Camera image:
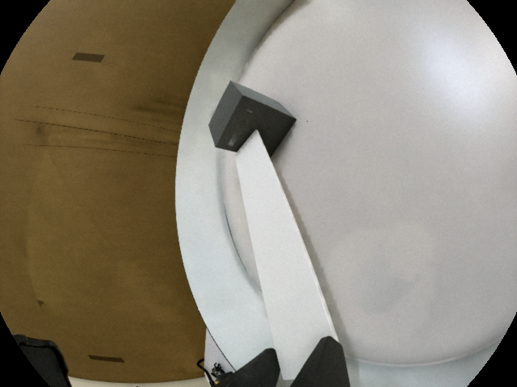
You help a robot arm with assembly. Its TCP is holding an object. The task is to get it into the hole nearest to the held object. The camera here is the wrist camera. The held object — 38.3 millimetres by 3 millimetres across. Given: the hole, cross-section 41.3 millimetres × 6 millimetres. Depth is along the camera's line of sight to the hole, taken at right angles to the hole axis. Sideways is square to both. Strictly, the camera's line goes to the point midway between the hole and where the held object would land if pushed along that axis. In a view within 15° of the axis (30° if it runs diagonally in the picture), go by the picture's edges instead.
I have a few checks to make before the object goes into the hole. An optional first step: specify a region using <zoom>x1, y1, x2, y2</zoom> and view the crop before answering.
<zoom>170, 90, 350, 270</zoom>
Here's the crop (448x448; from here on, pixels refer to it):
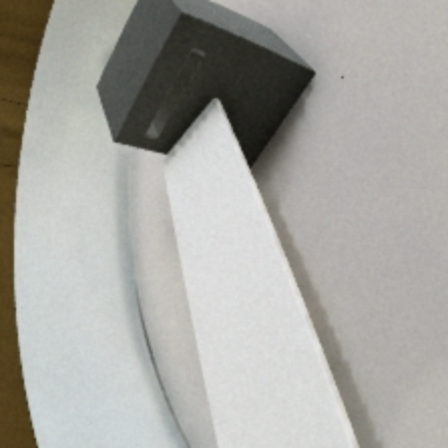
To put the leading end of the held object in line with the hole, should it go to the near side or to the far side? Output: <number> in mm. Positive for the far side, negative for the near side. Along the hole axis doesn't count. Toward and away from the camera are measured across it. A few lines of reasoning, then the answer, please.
Leading end at (189, 130), hole at (173, 95)
Gap along the axis ≈ 1.2 mm
Pushed straight in, it lands at (189, 129)
Its miss has a component of 36.7 px to the far side
Scale that way ≈ 1.87 px/mm
Offset = 36.7 / 1.87 = 19.6 mm
=> -19.6
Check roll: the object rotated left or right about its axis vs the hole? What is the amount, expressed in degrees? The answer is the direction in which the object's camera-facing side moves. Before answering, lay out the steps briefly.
Across its leading end, its midline runs from (164, 161) to (216, 98)
Matched to the hole, that would run from (170, 163) to (210, 95)
So it's rolled about 10° right
=> 10° right
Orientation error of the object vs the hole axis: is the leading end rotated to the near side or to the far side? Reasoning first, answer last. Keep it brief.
Leading end at (189, 130)
50 mm back along its center line: (209, 199)
If it were straight, that would be at (230, 206)
The difference has a component of 13.9 px to the near side
At about 1.86 px/mm, that's 13.9 / 1.86 = 7.5 mm
Its tail end leans asin(7.5 / 50) = 9° that way, so its leading end points to the far side
=> Far side
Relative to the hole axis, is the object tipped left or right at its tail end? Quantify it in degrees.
6° left
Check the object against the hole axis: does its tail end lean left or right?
Left
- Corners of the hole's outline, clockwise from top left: (191, 51), (203, 56), (158, 136), (146, 133)
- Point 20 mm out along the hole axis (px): (188, 121)
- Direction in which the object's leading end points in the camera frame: [-0.19, -0.69, 0.70]
